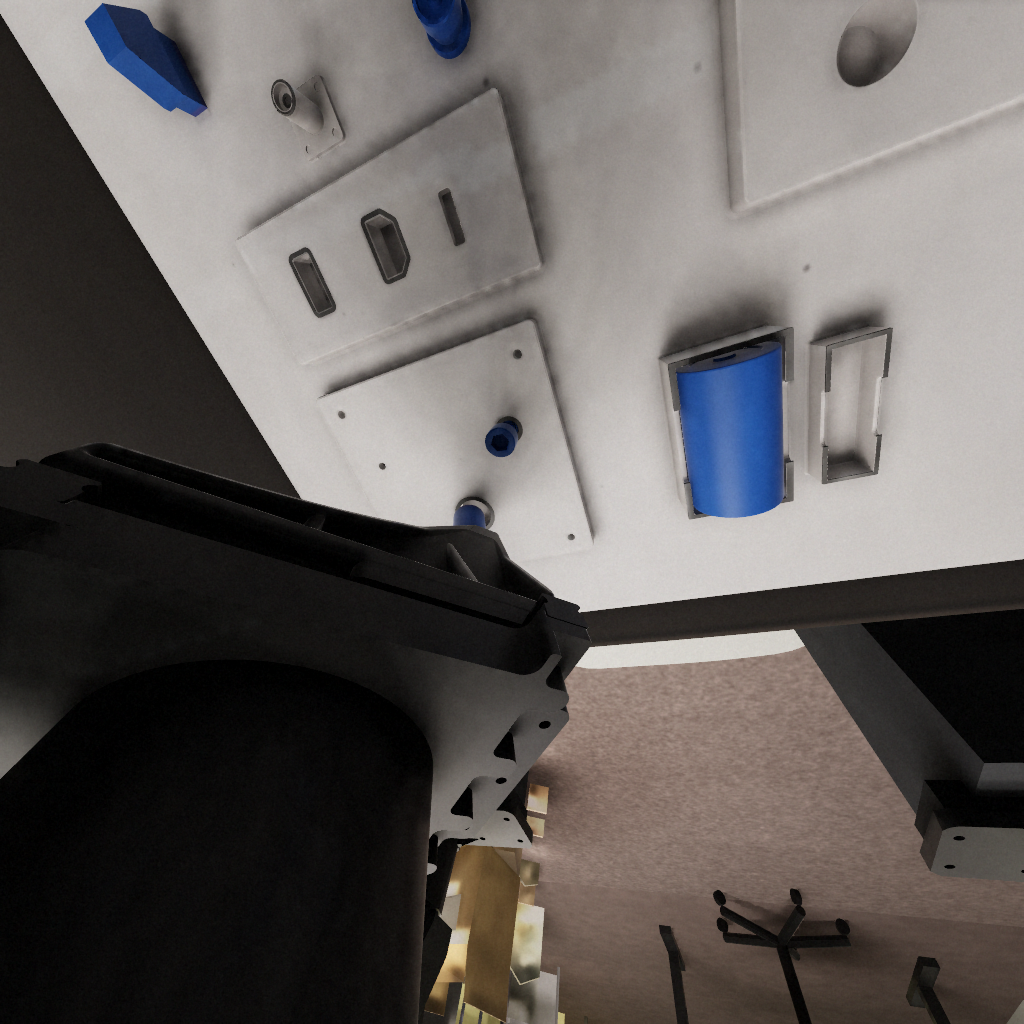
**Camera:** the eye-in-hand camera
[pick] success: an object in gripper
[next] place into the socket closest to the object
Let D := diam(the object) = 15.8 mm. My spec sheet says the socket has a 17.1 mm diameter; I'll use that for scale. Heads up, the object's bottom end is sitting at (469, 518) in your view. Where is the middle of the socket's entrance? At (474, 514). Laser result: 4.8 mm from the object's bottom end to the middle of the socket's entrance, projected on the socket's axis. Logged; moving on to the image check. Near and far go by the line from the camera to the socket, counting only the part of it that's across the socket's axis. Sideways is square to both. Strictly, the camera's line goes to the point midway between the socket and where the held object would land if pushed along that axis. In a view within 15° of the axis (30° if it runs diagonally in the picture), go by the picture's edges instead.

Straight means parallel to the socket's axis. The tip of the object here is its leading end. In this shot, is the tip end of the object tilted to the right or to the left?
It's tilted to the left.
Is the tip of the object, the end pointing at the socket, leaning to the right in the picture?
No
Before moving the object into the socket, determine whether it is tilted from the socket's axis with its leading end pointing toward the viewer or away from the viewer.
Away
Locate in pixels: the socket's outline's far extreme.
(468, 526)
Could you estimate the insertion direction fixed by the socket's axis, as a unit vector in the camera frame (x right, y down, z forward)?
[0.17, -0.47, 0.87]
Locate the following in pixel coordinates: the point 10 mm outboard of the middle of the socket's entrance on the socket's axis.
(469, 524)
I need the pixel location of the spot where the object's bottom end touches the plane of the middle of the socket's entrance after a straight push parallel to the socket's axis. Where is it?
(471, 513)
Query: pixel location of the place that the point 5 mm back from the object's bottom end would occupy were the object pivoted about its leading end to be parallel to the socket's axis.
(466, 523)
